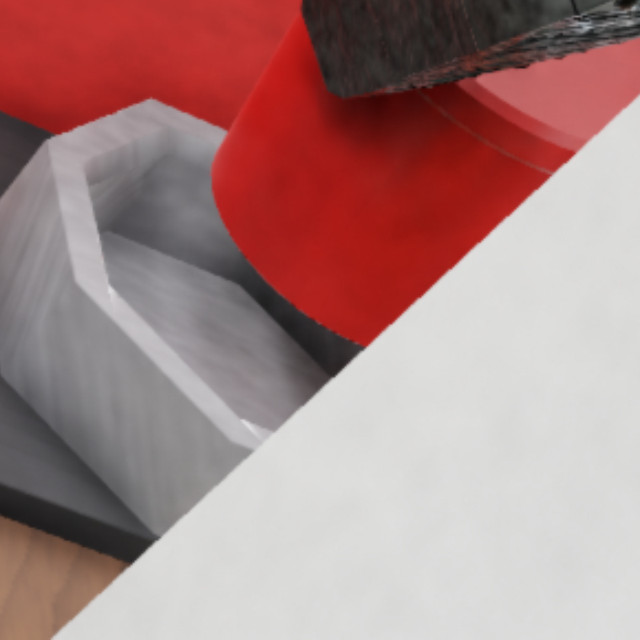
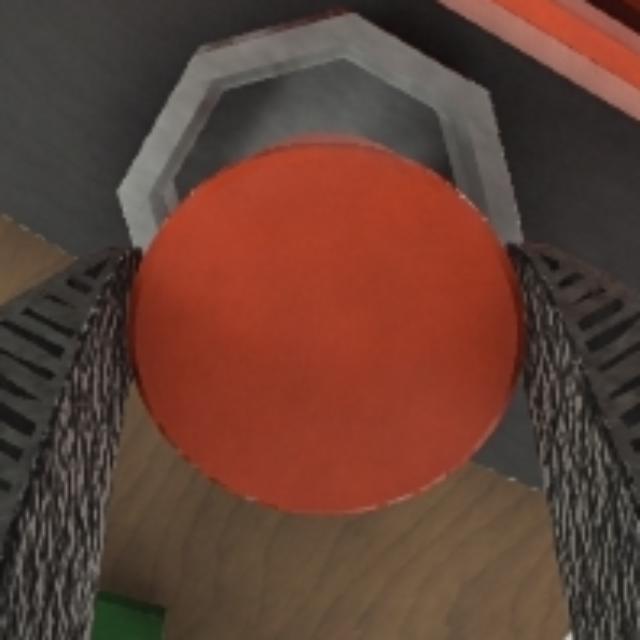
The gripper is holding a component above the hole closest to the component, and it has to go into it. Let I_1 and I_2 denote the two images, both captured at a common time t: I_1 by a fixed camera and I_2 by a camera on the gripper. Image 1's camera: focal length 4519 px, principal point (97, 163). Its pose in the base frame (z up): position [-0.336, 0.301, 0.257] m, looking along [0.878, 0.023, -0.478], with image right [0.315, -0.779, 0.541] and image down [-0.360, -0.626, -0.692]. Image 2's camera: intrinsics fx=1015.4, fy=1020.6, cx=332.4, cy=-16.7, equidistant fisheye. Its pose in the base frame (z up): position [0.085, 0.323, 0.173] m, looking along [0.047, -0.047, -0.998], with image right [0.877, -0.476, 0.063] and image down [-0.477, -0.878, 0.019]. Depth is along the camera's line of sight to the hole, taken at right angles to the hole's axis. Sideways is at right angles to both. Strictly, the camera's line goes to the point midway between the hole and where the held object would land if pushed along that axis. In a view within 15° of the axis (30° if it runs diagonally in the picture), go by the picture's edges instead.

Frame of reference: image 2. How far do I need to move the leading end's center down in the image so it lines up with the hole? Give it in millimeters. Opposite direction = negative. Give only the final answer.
-2.0
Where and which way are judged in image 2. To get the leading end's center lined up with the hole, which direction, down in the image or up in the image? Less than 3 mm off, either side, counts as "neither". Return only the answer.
neither
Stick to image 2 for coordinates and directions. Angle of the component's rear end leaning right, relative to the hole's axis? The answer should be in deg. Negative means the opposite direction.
-3
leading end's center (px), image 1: (343, 243)
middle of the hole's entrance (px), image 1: (277, 297)
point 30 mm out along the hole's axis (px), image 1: (445, 94)
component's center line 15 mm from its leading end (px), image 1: (423, 141)
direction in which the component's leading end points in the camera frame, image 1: [-0.50, 0.69, 0.52]
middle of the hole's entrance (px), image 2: (322, 218)
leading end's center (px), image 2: (325, 252)
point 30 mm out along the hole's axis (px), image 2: (336, 284)
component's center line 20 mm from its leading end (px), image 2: (325, 301)
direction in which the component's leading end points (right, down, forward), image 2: [-0.01, -0.02, 1.00]
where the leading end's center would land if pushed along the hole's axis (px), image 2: (321, 232)
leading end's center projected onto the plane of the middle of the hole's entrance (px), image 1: (287, 311)
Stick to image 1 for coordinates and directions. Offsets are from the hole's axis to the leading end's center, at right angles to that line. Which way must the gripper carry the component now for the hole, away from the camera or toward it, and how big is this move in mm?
Away from the camera, 1.0 mm.
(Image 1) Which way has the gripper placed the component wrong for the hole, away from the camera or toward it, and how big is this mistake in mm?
Toward the camera, 1.0 mm.
